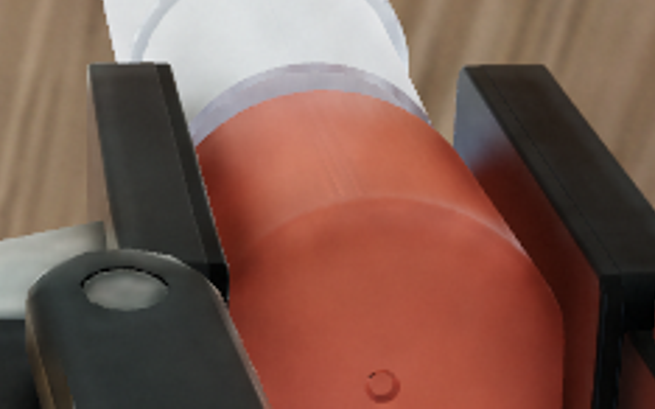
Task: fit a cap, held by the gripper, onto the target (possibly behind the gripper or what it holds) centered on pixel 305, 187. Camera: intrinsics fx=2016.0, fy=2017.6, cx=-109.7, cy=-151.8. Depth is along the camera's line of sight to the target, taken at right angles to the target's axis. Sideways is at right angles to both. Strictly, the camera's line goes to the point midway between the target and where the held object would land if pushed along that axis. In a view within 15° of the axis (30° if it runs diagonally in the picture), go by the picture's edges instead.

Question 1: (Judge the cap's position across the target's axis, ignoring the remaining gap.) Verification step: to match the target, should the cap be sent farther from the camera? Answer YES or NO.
NO

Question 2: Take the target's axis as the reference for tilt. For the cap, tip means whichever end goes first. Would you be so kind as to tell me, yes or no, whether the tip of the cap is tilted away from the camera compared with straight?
Yes

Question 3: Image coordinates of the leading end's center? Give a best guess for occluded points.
(320, 248)

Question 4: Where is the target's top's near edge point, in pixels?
(262, 70)

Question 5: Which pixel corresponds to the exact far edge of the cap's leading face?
(375, 393)

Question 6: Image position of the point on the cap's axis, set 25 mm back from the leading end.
(380, 382)

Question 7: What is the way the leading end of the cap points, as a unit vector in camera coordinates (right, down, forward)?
[0.05, -0.17, 0.98]

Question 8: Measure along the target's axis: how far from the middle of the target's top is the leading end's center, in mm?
4.7 mm

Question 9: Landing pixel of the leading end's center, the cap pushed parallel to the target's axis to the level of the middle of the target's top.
(309, 217)

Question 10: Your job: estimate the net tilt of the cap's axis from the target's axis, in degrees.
11°
